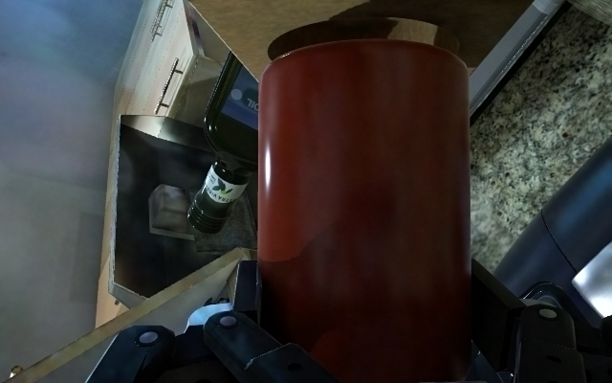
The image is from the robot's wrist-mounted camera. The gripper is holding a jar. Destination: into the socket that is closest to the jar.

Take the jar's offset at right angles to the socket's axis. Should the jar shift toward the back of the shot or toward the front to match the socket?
Toward the back
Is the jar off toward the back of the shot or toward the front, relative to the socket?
Toward the front
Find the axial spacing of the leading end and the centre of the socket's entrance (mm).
11.4
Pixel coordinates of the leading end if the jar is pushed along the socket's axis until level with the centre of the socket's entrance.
[361, 40]
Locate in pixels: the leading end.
[361, 72]
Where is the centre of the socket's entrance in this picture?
[361, 55]
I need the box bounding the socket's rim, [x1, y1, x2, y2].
[267, 17, 458, 80]
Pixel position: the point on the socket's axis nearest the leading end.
[360, 84]
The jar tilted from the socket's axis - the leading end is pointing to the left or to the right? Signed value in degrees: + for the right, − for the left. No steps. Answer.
0
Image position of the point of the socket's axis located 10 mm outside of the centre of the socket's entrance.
[361, 80]
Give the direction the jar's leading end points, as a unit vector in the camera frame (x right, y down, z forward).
[0.00, -1.00, 0.03]
